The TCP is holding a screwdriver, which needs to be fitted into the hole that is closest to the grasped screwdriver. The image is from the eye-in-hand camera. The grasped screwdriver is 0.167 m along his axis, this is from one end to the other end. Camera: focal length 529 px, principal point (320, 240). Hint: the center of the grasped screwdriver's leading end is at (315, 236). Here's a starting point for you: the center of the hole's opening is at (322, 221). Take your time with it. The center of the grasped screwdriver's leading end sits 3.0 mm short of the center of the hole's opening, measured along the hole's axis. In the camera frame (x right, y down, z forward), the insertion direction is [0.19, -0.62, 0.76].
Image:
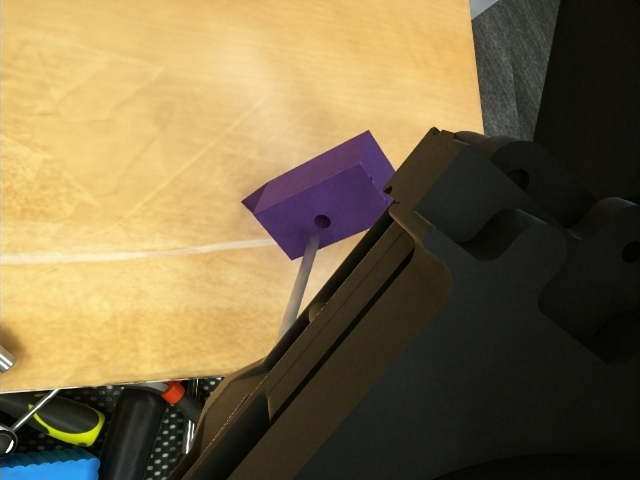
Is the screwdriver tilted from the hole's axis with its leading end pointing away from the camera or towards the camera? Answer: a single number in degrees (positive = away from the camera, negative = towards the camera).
1
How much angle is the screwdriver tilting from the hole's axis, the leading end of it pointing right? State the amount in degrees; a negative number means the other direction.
0
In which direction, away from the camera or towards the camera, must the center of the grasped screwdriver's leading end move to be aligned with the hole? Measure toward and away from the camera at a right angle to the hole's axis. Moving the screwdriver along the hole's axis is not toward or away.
Towards
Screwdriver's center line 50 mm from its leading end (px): (290, 318)
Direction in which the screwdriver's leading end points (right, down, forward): [0.18, -0.60, 0.78]
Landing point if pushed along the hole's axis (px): (317, 232)
